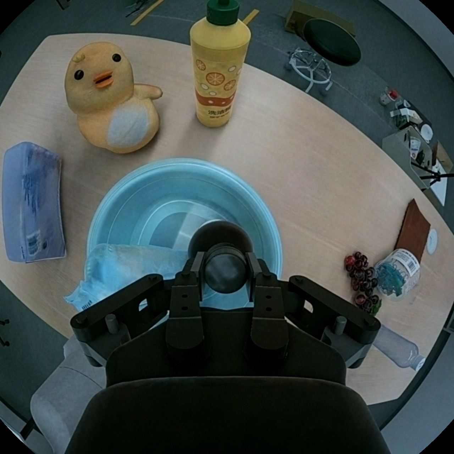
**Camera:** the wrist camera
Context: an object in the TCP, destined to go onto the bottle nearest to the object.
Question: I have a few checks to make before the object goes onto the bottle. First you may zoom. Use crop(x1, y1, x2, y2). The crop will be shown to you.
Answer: crop(180, 210, 280, 310)
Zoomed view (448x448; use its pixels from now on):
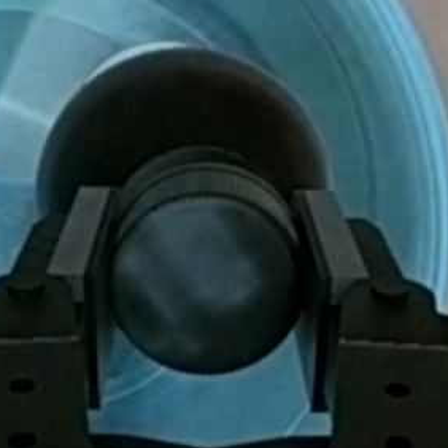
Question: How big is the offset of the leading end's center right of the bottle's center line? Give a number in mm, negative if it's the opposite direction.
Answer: 0.5
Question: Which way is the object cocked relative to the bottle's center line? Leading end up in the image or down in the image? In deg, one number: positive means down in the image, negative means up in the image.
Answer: -5
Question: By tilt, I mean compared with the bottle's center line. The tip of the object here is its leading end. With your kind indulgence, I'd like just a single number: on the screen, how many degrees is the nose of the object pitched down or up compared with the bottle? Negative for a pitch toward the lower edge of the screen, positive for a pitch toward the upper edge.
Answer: +5°
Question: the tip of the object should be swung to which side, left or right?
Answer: left
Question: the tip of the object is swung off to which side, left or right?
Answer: right
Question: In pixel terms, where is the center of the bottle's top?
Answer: [198, 236]
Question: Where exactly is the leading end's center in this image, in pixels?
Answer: [206, 252]
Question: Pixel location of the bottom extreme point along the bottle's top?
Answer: [199, 322]
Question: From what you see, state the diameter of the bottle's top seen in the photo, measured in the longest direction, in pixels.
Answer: 179 px
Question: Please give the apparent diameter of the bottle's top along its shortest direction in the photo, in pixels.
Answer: 172 px
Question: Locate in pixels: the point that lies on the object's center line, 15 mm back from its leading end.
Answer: [206, 284]
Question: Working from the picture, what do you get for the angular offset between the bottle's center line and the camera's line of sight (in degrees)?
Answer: 14°
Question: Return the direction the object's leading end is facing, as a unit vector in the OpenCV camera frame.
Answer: [0.00, -0.14, 0.99]
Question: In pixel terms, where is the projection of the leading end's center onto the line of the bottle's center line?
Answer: [203, 251]
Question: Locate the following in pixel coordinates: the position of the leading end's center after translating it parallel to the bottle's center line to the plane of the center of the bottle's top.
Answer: [201, 236]
